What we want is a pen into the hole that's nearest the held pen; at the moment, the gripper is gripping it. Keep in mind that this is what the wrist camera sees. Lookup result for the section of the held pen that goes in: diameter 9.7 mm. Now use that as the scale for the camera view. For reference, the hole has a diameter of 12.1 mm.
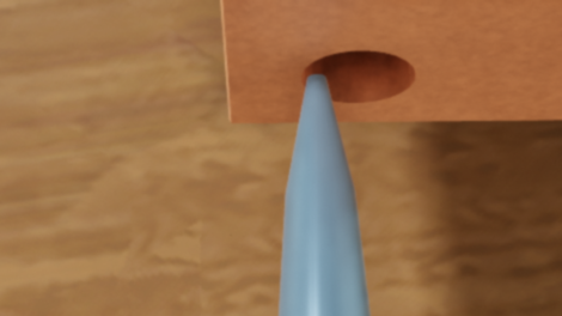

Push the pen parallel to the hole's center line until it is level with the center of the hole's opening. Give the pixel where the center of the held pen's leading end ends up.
(316, 57)
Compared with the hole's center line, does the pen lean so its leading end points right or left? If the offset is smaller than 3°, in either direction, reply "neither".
neither
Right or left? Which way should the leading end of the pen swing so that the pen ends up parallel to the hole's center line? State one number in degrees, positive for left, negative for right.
-1
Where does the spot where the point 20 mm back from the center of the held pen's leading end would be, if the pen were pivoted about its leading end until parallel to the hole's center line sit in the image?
(317, 260)
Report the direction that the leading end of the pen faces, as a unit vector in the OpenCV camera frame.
[-0.01, -0.97, 0.26]
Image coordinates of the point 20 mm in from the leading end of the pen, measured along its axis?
(321, 259)
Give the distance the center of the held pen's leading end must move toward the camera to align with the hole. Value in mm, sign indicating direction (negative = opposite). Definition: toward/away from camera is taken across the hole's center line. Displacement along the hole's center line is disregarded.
-5.0
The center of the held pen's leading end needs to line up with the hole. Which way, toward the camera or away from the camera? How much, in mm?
Away, 5.0 mm
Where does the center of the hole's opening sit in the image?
(358, 77)
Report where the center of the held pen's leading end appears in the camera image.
(316, 78)
